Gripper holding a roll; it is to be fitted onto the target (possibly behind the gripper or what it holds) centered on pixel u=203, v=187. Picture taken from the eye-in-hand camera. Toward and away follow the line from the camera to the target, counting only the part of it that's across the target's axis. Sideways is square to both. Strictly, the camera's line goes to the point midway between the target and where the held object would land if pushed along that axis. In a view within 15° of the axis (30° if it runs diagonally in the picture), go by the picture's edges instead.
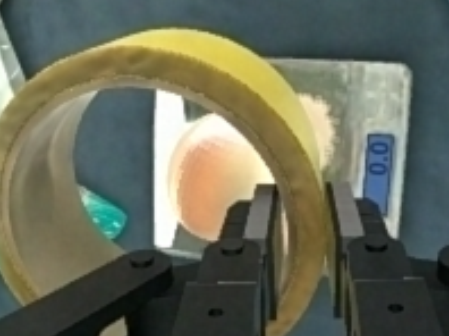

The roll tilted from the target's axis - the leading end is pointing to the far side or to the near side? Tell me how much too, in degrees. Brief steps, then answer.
Leading end at (177, 171)
50 mm back along its center line: (141, 230)
If it were straight, that would be at (104, 207)
The difference has a component of 18.1 px to the near side
At about 2.89 px/mm, that's 18.1 / 2.89 = 6.3 mm
Its back end leans asin(6.3 / 50) = 7° that way, so its leading end points to the far side
So: 7 degrees to the far side
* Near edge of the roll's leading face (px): (299, 99)
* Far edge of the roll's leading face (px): (75, 233)
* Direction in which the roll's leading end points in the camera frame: [0.00, -0.23, 0.97]
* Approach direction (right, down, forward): [0.21, -0.11, 0.97]
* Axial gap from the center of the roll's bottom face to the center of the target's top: 22.8 mm
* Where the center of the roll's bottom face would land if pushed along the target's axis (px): (201, 160)
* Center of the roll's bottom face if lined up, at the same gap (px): (180, 201)
